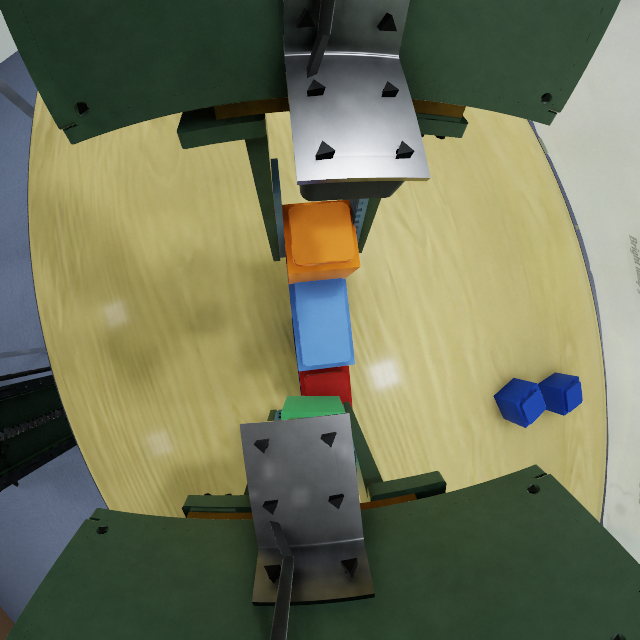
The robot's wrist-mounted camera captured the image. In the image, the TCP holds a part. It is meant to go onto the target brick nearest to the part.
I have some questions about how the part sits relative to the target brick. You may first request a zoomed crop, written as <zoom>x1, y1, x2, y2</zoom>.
<zoom>230, 340, 380, 490</zoom>
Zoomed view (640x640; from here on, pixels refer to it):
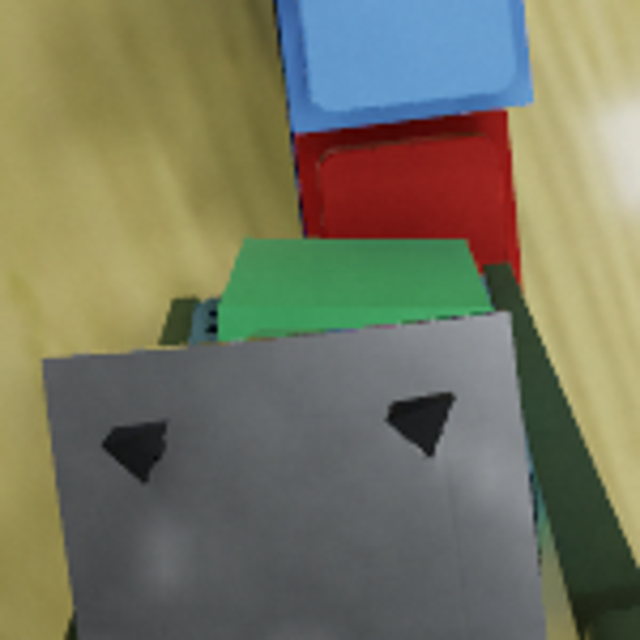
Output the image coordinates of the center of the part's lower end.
[354, 344]
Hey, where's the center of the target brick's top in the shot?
[416, 233]
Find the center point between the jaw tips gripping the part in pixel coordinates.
[350, 363]
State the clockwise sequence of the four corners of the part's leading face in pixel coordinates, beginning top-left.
[243, 236], [466, 238], [461, 445], [245, 444]
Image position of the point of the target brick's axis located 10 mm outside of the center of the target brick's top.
[424, 249]
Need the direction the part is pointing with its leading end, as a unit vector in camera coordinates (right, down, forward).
[-0.02, 0.02, 1.00]
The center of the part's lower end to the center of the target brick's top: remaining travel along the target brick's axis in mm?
Hard to tell from nearly end-on: probably 0 to 7 mm. A look from the side would settle it.
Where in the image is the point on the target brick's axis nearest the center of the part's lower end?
[419, 238]
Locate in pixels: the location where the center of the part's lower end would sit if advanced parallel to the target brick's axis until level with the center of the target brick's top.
[352, 337]
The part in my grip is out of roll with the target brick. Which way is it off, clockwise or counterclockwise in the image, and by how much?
Clockwise, by 6°.
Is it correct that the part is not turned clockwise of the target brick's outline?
No
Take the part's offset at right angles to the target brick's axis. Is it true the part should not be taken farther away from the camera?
Yes
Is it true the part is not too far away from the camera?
No
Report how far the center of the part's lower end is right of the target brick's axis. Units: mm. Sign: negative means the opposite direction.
-14.1
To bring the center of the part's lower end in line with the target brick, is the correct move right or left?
right
